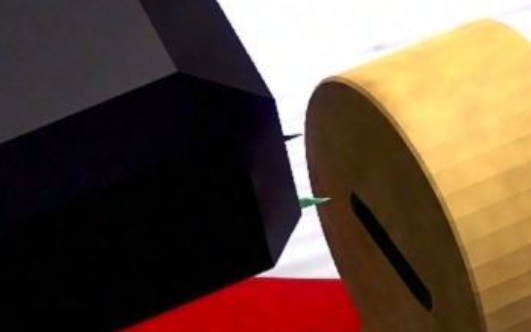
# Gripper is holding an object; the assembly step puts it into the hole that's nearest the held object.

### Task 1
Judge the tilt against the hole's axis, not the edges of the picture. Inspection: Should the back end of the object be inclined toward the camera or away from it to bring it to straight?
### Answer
The back end should be inclined 2° away from the camera.
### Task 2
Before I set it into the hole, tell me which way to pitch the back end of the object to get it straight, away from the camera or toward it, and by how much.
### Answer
Away from the camera by 2°
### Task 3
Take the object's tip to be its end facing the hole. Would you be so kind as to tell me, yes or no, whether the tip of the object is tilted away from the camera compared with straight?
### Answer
Yes
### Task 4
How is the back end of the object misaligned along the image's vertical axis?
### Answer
Tilted up
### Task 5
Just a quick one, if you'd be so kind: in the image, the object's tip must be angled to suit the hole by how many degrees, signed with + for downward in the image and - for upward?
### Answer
-10°
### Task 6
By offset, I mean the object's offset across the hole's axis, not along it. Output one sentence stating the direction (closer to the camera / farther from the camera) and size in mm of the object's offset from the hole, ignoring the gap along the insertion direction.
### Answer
The object is 9.5 mm farther from the camera.
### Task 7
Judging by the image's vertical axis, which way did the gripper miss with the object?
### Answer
Up
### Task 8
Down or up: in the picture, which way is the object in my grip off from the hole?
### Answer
up
